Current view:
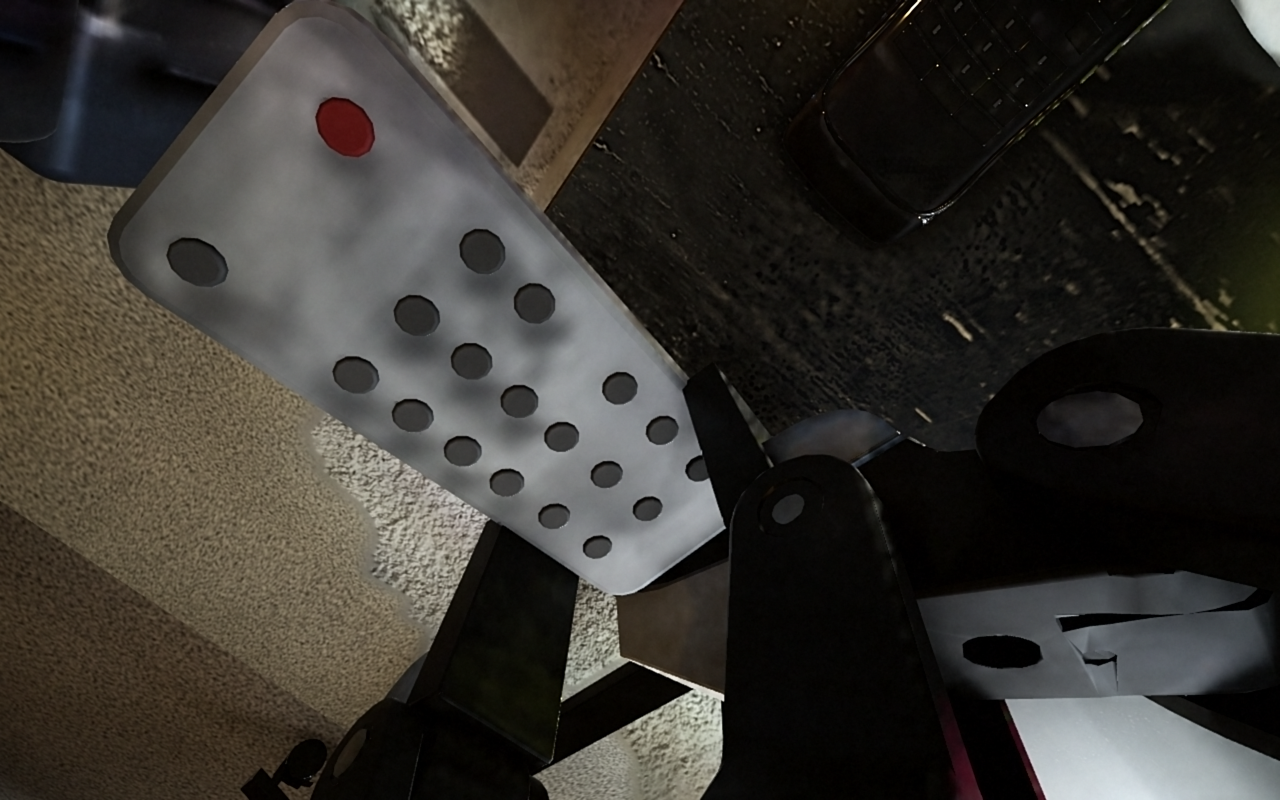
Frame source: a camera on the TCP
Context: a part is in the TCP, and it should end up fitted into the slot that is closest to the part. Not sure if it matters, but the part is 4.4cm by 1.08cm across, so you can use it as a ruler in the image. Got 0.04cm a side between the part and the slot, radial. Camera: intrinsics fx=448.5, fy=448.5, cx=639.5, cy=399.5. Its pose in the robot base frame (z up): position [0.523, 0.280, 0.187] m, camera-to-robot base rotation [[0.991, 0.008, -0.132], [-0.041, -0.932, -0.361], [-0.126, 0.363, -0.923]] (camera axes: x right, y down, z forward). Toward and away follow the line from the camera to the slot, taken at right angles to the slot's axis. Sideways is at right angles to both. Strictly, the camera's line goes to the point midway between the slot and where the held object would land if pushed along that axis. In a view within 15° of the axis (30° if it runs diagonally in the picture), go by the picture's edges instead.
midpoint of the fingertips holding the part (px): (623, 467)
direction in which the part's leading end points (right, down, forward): [0.62, 0.63, 0.47]
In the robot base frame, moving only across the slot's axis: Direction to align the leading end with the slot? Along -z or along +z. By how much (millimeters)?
-z, 8.8 mm
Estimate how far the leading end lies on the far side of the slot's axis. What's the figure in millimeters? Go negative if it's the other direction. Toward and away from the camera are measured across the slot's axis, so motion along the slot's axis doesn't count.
-9.7
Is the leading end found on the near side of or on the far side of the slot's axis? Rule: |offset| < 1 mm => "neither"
near side
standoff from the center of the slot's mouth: 21.4 mm
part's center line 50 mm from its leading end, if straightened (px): (540, 401)
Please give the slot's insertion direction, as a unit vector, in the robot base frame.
[0.47, -0.79, -0.40]
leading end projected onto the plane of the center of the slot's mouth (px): (733, 570)
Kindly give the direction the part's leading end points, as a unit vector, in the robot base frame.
[0.56, -0.78, -0.28]
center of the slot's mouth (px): (714, 540)
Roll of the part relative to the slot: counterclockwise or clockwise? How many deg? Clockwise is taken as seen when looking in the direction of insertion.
counterclockwise, 11 degrees
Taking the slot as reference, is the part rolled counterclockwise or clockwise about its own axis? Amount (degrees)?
counterclockwise, 11 degrees
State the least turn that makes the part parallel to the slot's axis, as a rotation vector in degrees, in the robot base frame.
[5, 5, -5]
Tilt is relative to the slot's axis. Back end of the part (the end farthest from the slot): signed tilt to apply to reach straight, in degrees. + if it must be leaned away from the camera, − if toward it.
-9°
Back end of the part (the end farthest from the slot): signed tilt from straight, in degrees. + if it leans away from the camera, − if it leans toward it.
9°
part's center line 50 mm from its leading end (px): (525, 391)
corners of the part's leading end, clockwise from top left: (624, 566), (753, 470), (772, 498), (631, 600)
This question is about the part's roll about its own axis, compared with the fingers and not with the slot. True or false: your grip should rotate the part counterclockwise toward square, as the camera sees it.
False
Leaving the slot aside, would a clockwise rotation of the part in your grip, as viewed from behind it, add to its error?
No
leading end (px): (693, 534)
